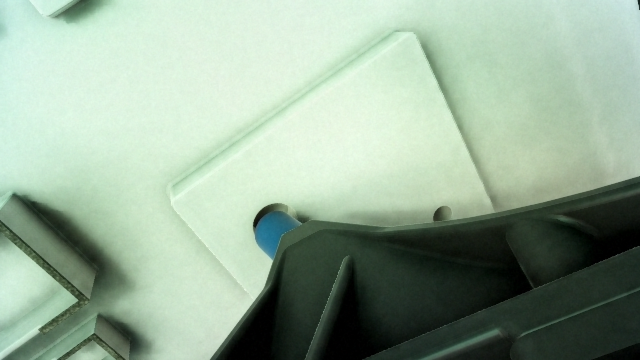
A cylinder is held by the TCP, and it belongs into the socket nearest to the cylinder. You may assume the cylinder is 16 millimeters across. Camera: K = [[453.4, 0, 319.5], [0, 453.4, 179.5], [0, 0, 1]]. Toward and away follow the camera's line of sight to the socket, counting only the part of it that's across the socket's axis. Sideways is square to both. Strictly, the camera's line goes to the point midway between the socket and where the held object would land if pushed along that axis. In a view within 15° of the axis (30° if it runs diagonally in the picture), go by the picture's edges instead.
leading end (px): (275, 231)
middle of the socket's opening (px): (275, 224)
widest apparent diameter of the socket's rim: 45 px
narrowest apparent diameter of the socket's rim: 40 px
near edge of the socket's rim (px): (265, 206)
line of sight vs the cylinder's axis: 28 degrees
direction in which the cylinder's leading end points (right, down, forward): [-0.45, -0.19, 0.87]
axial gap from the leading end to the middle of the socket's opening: 3.2 mm
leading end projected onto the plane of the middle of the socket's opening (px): (273, 228)
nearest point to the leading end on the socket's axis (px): (277, 228)
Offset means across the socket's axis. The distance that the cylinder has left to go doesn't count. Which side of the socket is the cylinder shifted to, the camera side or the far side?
The far side, 0.7 mm.
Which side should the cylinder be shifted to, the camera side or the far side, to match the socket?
The camera side, 0.7 mm.
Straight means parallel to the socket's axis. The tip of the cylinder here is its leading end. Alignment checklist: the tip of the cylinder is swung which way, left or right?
left
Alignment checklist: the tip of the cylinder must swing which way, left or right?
right
